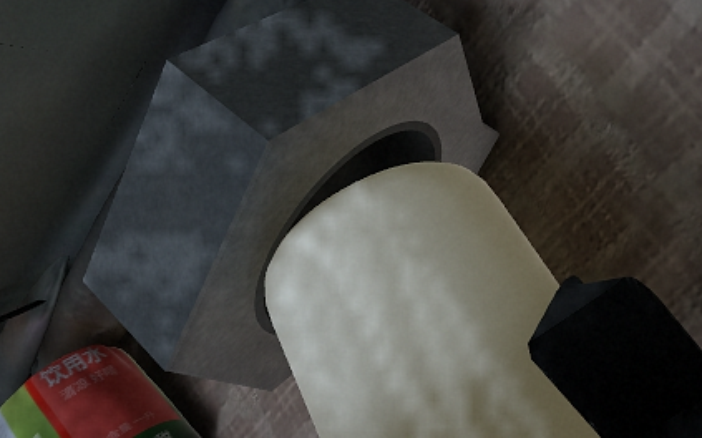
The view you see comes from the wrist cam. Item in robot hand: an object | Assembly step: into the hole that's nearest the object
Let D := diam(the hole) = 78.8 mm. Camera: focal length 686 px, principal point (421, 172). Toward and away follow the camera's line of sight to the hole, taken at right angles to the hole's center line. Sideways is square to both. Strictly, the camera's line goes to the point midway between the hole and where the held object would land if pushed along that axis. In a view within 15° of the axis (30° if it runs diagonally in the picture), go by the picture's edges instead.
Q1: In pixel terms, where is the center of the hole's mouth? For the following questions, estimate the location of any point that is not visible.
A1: (357, 231)

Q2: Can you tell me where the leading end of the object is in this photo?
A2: (372, 232)

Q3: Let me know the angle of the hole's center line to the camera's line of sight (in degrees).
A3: 66

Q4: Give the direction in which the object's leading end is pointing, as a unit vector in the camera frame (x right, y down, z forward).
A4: [-0.47, -0.74, 0.48]

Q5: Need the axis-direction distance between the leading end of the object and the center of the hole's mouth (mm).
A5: 13.4

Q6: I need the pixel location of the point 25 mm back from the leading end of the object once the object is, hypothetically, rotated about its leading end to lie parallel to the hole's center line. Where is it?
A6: (436, 283)

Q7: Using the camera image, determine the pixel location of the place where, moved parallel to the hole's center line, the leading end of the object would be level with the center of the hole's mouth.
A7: (340, 207)

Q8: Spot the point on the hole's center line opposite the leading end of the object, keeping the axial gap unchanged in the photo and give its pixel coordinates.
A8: (386, 255)

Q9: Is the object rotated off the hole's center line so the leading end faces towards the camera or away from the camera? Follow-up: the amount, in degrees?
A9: 5° away

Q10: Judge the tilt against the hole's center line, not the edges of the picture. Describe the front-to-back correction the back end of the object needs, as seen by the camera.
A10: Leaning away from the camera

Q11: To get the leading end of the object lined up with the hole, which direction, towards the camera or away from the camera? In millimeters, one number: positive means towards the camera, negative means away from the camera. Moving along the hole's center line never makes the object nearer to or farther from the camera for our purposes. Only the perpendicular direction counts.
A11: -21.2

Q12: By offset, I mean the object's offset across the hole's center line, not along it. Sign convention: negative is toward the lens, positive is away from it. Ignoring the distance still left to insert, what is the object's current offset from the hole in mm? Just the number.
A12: -21.2
